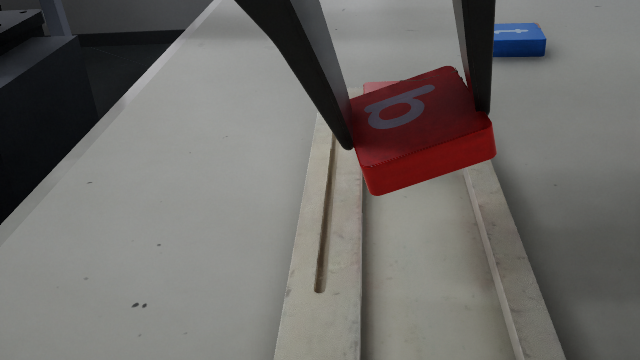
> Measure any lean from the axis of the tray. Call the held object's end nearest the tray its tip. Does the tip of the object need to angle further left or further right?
Further left
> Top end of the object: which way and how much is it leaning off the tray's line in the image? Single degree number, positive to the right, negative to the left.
-12°
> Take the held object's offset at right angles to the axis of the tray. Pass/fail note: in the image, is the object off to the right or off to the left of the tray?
Off to the left
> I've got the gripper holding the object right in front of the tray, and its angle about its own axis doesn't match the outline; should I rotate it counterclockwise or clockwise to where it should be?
Rotate it 10° clockwise.
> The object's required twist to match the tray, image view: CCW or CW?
CW
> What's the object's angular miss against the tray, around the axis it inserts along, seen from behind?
10 degrees counterclockwise
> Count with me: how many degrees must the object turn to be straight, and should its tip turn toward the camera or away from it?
12 degrees, toward the camera.
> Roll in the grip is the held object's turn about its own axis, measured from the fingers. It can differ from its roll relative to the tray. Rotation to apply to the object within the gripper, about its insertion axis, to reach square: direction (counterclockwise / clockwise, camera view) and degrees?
clockwise, 9°
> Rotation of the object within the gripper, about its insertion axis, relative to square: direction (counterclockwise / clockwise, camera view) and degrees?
counterclockwise, 9°
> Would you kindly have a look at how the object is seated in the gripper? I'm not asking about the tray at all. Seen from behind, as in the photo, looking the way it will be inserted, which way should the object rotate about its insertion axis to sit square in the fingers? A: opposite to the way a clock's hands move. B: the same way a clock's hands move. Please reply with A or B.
B
